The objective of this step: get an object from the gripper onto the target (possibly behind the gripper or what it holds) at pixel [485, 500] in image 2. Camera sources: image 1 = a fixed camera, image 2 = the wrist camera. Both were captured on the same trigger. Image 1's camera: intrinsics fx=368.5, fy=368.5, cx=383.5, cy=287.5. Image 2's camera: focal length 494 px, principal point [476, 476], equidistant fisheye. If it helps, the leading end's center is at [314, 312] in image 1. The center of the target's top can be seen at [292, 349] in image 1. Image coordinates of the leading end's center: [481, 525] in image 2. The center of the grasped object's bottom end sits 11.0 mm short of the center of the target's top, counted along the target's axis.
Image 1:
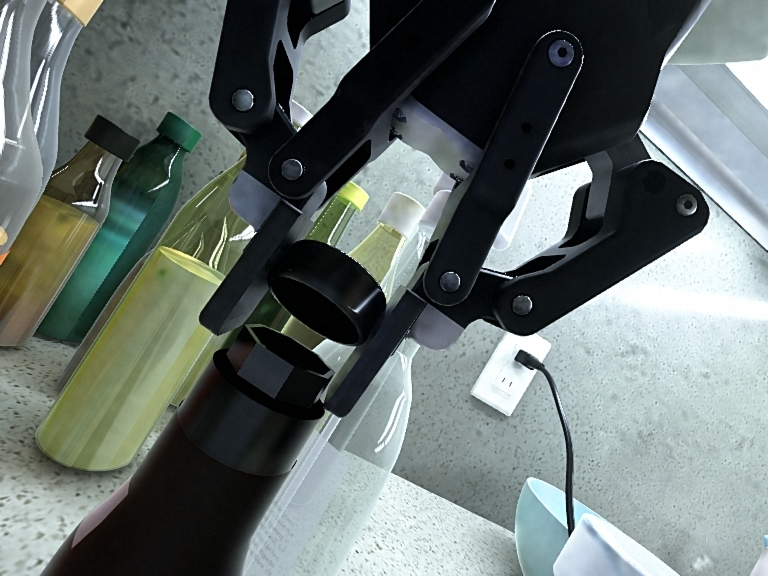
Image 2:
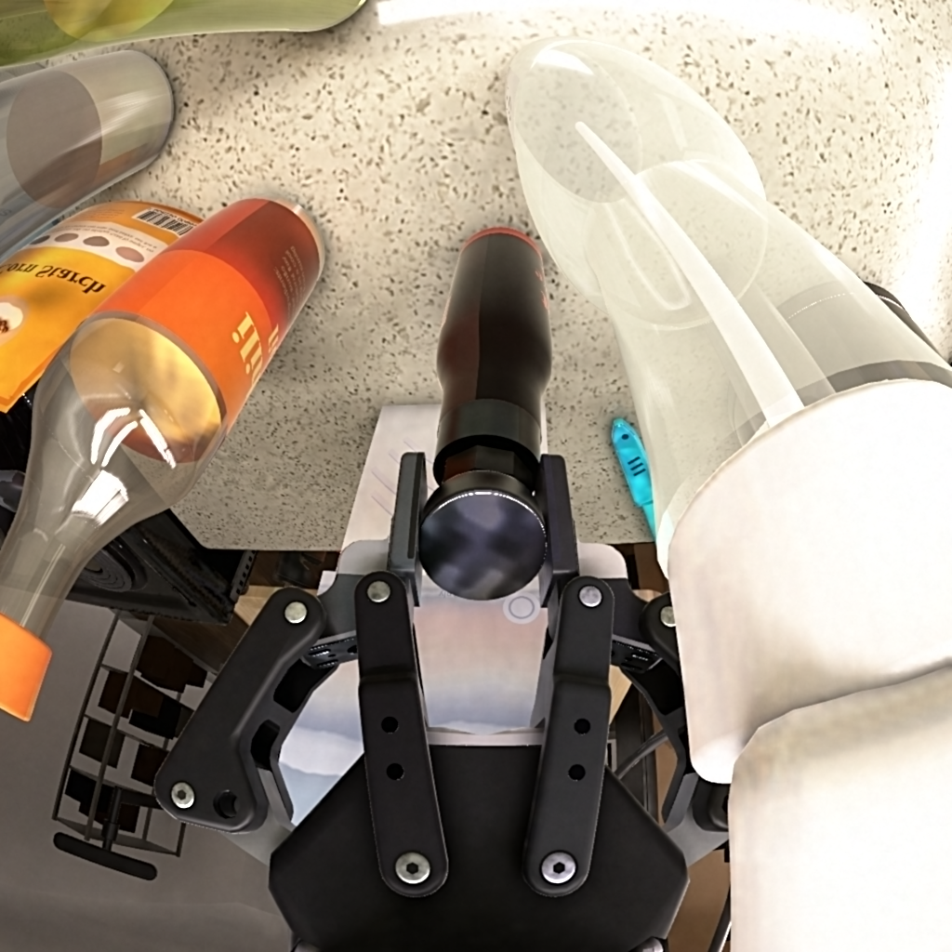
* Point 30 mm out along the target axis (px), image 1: [352, 253]
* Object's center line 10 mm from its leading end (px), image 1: [334, 285]
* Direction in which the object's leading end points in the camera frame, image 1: [-0.48, 0.74, -0.47]
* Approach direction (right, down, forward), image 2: [0.07, -0.75, 0.66]
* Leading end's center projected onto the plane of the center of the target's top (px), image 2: [484, 493]
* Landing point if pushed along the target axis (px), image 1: [292, 347]

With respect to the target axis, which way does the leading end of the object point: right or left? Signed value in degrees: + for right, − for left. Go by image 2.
-3

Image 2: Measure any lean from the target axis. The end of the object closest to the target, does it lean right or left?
It leans left.

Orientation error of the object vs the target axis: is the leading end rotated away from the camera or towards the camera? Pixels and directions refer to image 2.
Away

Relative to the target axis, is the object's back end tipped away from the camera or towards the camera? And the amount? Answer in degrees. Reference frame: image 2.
Towards, 26°

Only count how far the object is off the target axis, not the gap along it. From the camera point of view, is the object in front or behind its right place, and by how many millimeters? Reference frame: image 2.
In front, 3 mm
